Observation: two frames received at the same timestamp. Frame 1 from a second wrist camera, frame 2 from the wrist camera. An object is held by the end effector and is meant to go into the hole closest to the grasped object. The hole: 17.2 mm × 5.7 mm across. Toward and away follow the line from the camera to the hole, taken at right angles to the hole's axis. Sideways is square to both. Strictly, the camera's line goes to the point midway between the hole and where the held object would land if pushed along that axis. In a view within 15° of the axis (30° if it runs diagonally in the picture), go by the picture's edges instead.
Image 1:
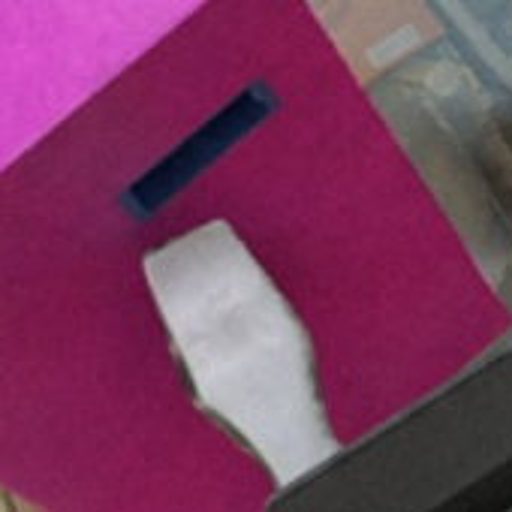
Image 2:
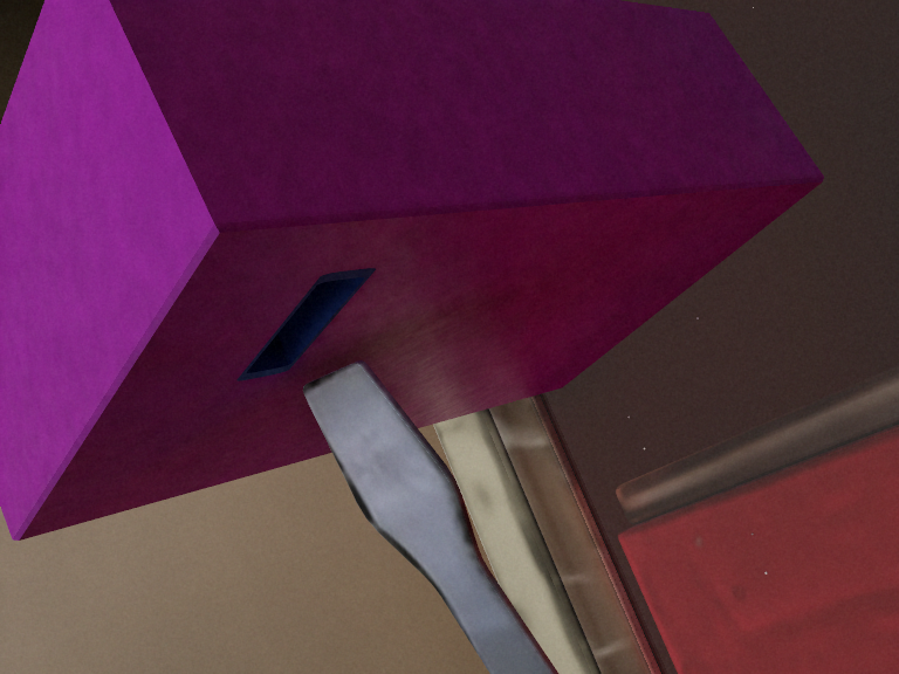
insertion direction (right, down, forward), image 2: [-0.45, -0.84, 0.29]

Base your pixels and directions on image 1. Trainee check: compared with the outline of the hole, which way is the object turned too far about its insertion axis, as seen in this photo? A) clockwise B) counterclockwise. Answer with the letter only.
A

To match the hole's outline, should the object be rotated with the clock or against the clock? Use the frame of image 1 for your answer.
against

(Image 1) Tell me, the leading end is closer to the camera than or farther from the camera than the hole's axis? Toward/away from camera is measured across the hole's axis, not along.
farther
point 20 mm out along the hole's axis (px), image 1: (299, 274)
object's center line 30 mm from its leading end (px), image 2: (477, 600)
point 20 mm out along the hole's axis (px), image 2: (390, 506)
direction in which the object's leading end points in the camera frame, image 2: [-0.55, -0.84, 0.00]
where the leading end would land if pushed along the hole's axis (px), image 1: (169, 222)
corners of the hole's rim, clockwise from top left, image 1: (125, 191), (251, 85), (270, 111), (148, 214)

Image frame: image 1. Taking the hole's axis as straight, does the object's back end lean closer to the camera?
no

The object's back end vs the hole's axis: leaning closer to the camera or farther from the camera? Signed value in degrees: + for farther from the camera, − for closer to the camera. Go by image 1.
16
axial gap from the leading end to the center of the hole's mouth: 1.8 mm

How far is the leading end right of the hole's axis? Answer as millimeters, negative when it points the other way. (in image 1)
-7.3
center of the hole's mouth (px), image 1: (199, 150)
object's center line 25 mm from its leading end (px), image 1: (291, 433)
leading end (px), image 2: (327, 369)
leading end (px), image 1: (177, 232)
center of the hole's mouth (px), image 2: (303, 327)
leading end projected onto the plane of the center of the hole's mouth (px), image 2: (320, 355)

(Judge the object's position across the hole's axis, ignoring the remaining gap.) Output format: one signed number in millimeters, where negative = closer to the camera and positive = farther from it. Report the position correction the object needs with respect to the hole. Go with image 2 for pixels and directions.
-10.0

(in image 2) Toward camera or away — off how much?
10.0 mm away from the camera.
